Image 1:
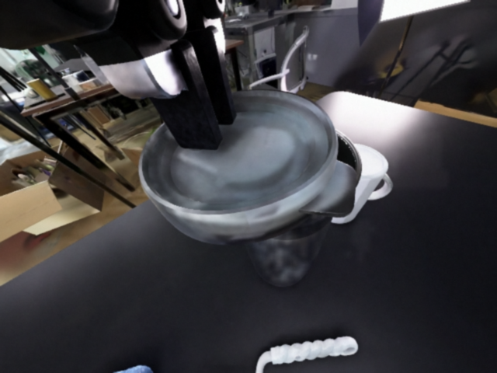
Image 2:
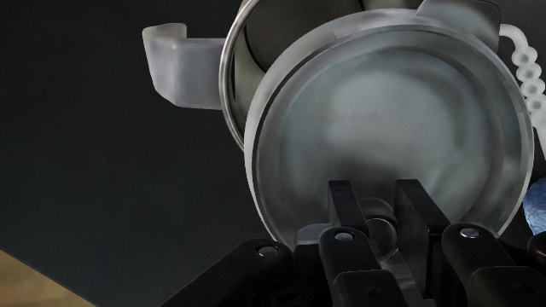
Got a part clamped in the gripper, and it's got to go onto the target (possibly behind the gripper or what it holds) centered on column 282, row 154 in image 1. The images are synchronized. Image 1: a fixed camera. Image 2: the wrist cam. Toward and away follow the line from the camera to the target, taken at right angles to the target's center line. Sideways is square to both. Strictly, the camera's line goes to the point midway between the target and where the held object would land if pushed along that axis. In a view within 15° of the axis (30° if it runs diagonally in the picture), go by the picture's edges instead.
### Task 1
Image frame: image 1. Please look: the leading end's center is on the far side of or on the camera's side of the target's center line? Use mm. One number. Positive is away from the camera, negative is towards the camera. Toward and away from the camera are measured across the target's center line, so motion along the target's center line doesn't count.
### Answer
-7.3

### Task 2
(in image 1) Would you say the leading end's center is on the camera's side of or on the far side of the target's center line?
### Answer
camera's side

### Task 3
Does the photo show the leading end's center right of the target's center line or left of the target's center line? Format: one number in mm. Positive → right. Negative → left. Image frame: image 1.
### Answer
-24.4

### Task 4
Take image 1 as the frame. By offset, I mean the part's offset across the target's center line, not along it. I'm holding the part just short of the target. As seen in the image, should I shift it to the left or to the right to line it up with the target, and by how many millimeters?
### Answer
To the right, 24.4 mm

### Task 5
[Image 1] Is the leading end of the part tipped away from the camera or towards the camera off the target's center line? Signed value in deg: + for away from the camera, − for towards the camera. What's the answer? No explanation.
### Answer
1
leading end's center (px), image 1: (241, 161)
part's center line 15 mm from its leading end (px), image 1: (236, 139)
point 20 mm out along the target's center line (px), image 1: (284, 123)
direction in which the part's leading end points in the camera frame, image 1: [0.14, 0.60, 0.79]
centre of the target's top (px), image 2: (339, 84)
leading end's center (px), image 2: (379, 147)
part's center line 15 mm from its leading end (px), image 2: (388, 161)
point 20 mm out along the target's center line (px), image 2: (347, 96)
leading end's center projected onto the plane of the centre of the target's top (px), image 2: (376, 143)
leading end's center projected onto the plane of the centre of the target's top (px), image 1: (242, 167)
